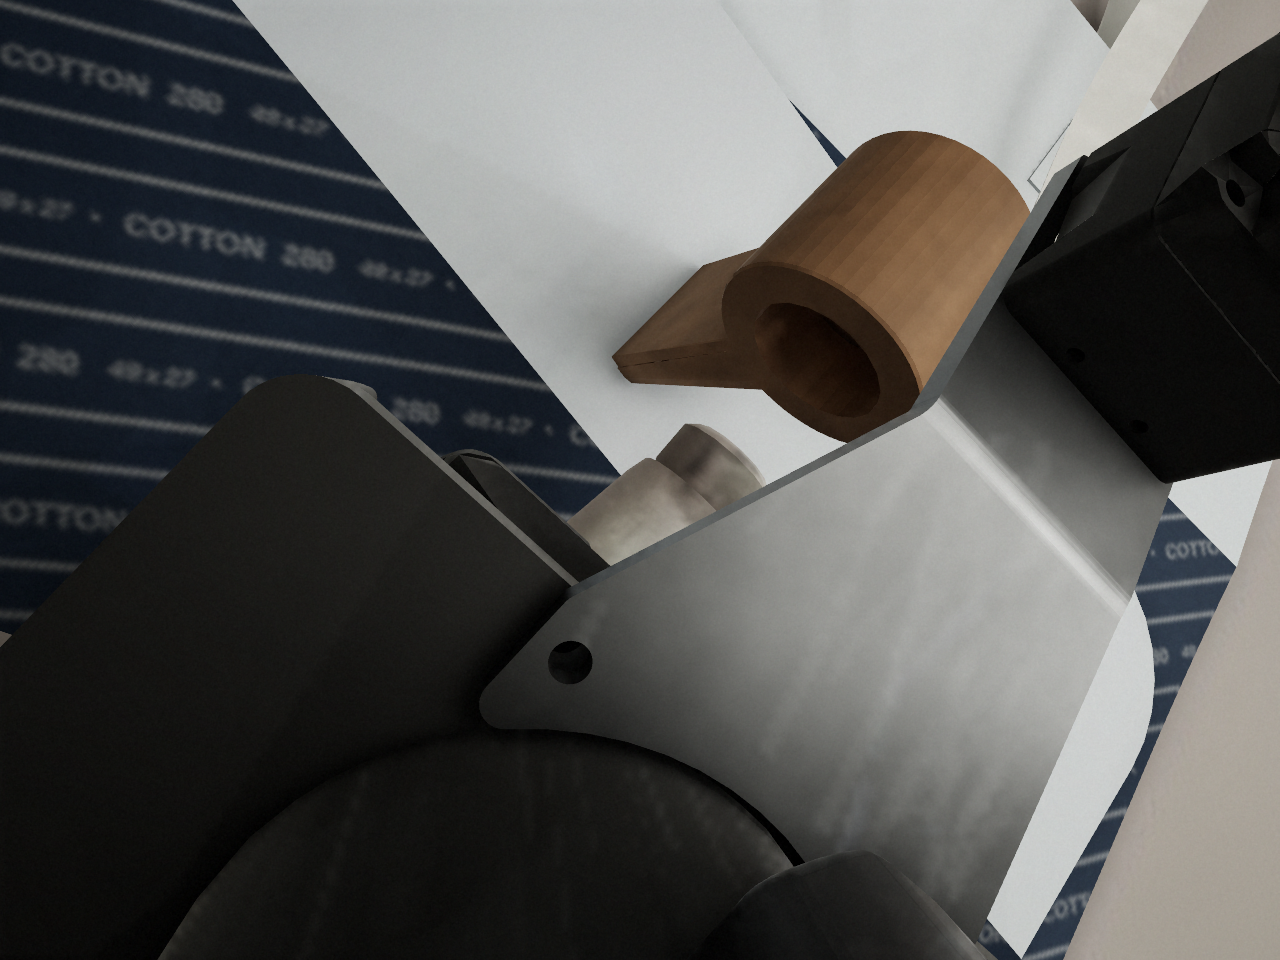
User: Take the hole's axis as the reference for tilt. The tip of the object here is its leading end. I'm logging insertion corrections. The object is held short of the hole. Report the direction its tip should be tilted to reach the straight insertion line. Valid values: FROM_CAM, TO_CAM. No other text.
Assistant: FROM_CAM
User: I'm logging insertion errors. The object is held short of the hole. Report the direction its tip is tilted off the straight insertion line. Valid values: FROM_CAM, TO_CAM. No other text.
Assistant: TO_CAM
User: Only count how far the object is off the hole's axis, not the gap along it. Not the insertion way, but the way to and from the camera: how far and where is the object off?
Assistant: 15 mm too far from the camera
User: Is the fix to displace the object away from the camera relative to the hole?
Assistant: No
